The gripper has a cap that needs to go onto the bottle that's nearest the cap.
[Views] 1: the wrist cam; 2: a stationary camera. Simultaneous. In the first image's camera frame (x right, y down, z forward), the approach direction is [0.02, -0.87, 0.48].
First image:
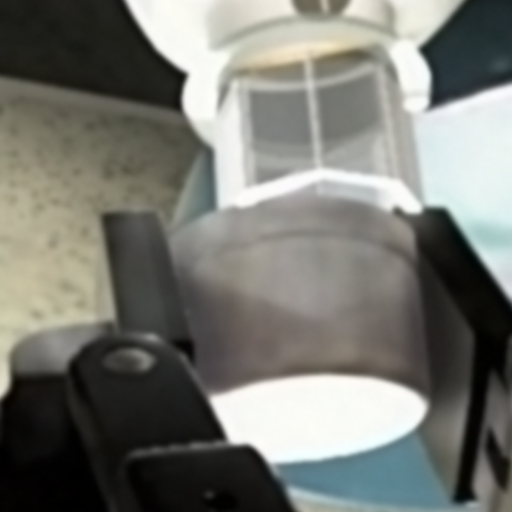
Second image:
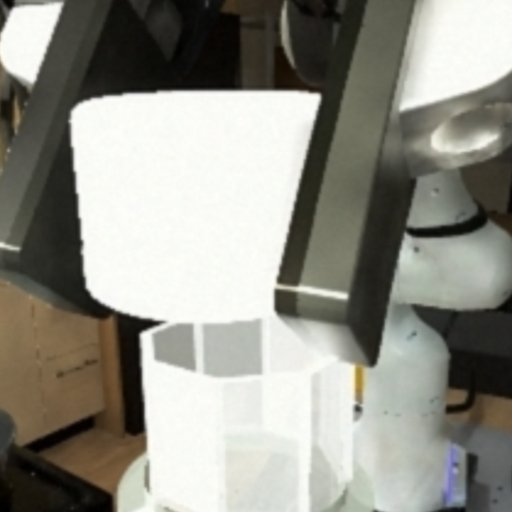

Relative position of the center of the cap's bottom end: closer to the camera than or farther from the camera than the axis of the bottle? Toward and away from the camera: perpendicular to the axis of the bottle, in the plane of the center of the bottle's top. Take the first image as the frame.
Closer
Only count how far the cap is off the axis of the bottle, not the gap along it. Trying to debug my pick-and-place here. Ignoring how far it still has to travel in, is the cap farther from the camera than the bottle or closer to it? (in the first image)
Closer
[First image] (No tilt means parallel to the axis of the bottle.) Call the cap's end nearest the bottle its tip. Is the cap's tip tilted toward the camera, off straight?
Yes.
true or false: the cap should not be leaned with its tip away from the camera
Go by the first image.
false
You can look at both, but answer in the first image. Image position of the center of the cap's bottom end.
(285, 251)
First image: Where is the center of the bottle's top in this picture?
(323, 229)
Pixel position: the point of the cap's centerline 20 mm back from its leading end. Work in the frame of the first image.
(299, 408)
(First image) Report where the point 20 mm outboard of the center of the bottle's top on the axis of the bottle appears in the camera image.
(337, 370)
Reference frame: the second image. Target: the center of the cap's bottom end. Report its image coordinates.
(214, 277)
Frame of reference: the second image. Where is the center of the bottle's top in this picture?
(244, 339)
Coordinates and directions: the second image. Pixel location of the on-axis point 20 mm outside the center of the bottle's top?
(241, 171)
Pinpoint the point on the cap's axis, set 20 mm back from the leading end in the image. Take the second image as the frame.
(205, 116)
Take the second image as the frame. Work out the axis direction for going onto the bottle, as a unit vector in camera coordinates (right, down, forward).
[0.01, 0.96, 0.30]
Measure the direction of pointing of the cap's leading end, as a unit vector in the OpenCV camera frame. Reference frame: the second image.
[0.03, 0.91, 0.41]
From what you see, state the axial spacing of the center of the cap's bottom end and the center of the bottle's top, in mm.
6 mm
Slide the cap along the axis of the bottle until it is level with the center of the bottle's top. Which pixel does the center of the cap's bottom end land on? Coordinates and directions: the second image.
(215, 322)
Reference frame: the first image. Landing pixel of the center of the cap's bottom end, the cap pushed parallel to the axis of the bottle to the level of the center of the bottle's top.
(282, 209)
